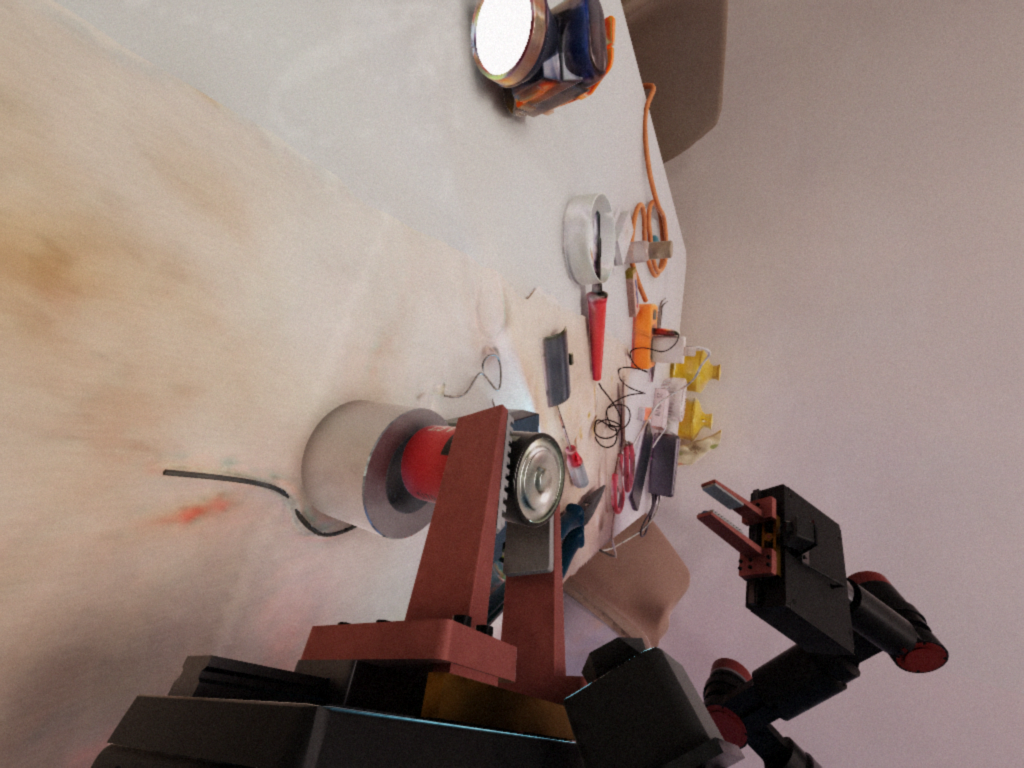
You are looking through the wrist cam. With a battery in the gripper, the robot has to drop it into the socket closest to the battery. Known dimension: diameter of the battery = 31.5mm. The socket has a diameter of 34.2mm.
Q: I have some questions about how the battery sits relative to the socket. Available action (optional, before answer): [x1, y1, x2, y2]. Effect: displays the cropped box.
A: [370, 270, 650, 550]
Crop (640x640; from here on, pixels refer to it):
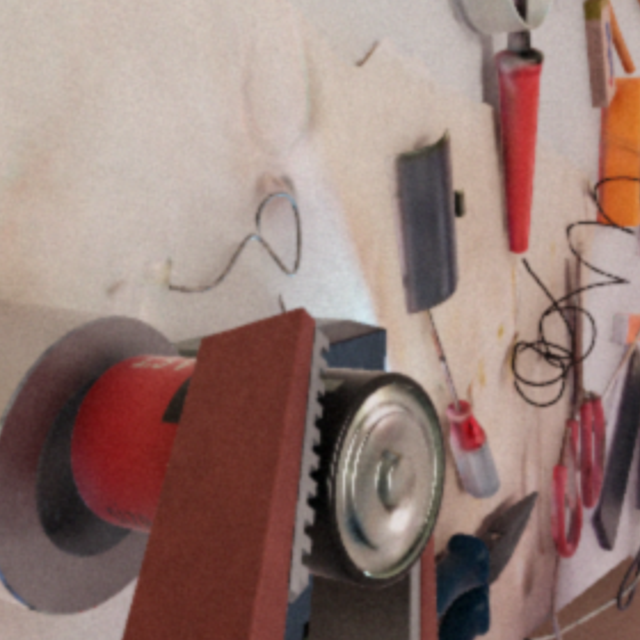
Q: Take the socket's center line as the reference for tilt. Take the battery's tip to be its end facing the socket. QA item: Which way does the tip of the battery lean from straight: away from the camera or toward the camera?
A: The tip leans 10° away from the camera.
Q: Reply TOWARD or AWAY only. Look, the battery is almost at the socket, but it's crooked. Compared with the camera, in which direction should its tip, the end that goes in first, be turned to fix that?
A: TOWARD
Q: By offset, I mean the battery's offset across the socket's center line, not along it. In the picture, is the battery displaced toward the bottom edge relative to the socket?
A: No
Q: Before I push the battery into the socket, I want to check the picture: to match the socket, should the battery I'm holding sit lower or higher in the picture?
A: lower
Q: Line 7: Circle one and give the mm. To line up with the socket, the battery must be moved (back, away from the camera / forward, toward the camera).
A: Forward, toward the camera, 2 mm
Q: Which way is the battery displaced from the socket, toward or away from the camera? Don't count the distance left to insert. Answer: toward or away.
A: away
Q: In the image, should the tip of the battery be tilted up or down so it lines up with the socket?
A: up
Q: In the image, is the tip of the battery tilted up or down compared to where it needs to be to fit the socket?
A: down
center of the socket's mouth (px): (106, 463)
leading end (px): (138, 439)
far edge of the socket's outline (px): (160, 475)
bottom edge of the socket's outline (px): (79, 556)
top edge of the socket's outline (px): (131, 374)
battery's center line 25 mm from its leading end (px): (235, 454)
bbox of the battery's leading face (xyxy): [68, 355, 199, 525]
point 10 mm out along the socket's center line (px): (147, 473)
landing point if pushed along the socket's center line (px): (120, 435)
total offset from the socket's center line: 6 mm
